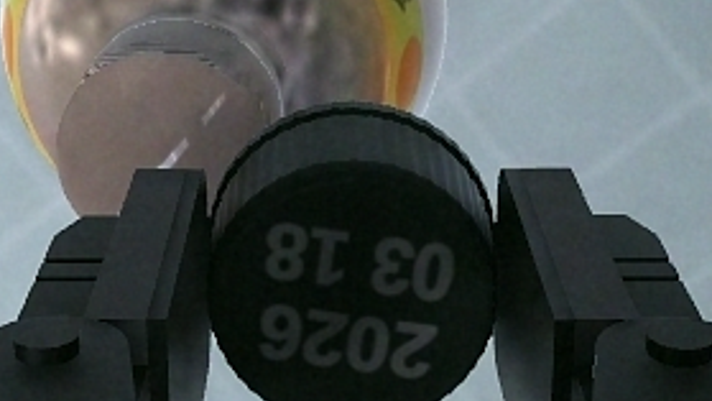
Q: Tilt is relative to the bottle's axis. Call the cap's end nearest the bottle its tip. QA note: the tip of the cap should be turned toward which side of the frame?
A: Right
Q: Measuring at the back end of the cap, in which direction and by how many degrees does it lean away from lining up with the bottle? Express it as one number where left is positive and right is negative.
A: -2.6°
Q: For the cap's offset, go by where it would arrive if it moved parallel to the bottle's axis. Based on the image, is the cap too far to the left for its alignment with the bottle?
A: No
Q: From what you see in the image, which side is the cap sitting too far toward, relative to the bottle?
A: The right
